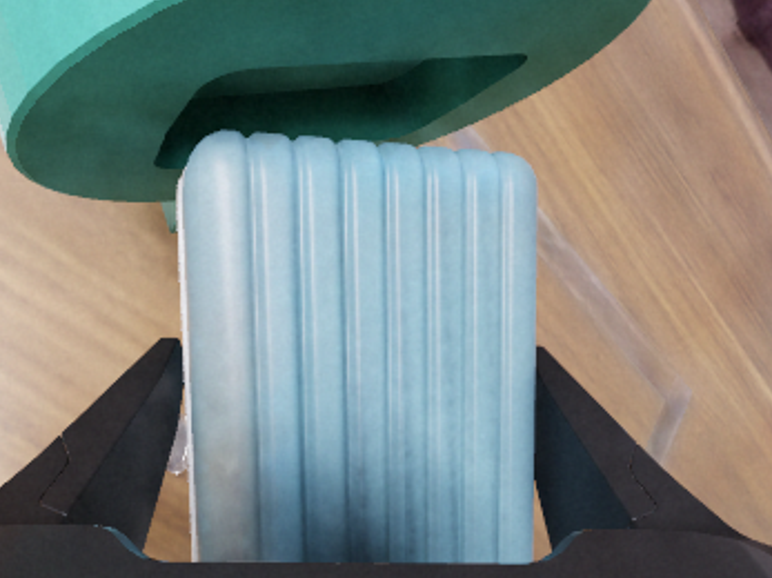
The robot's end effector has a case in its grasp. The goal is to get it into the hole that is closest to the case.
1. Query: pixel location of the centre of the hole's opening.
(340, 114)

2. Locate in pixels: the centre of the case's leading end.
(350, 157)

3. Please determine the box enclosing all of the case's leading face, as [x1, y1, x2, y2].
[199, 120, 518, 180]

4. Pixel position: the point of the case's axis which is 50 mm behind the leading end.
(353, 375)

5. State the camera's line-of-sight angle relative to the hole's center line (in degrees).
75 degrees

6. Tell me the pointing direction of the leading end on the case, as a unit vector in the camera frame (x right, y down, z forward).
[-0.01, -1.00, -0.09]

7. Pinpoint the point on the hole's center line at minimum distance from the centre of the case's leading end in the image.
(352, 159)

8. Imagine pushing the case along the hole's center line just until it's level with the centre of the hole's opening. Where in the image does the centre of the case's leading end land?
(337, 110)

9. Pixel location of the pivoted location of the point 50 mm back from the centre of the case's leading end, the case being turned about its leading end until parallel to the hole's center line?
(407, 366)

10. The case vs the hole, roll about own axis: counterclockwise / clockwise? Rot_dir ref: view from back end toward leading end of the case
counterclockwise

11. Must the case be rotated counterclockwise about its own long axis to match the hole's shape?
no

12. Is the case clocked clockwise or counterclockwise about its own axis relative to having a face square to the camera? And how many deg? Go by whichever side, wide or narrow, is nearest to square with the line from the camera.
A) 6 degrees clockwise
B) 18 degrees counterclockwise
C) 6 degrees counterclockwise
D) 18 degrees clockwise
D

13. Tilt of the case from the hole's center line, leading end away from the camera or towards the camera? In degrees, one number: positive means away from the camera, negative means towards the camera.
2

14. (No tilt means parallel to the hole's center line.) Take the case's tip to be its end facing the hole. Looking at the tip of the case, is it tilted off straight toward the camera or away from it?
Away

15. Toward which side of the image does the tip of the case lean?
Right

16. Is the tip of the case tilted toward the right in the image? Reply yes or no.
yes

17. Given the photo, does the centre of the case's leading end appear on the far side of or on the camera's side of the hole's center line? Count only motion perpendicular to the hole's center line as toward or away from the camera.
camera's side

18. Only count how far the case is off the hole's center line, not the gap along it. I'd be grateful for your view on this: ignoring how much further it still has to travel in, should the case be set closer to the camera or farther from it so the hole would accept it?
farther
